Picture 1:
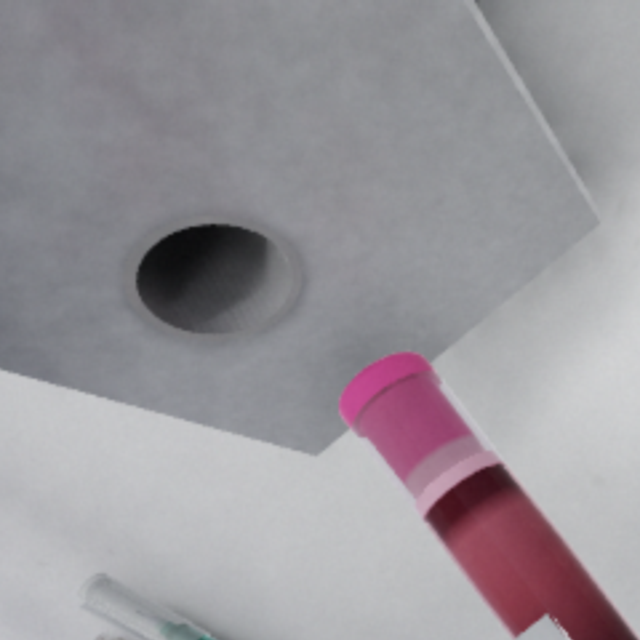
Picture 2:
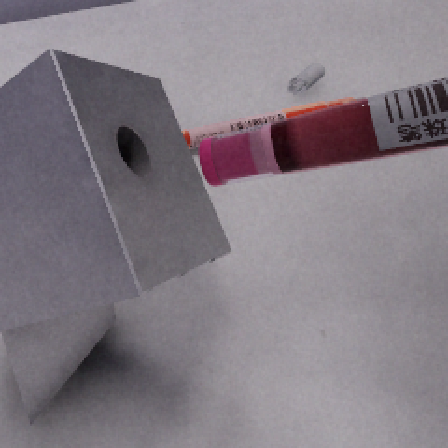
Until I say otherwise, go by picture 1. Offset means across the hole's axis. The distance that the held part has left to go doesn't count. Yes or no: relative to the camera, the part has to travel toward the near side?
Yes
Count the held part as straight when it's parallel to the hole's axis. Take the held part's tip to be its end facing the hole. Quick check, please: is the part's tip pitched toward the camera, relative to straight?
Yes
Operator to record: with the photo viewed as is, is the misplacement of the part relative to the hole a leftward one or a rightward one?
Rightward
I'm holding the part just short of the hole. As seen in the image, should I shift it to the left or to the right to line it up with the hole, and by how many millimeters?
To the left, 8 mm
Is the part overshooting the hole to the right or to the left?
right
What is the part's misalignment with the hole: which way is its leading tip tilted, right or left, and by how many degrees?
Left, 8 degrees
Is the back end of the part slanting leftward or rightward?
It slants rightward.
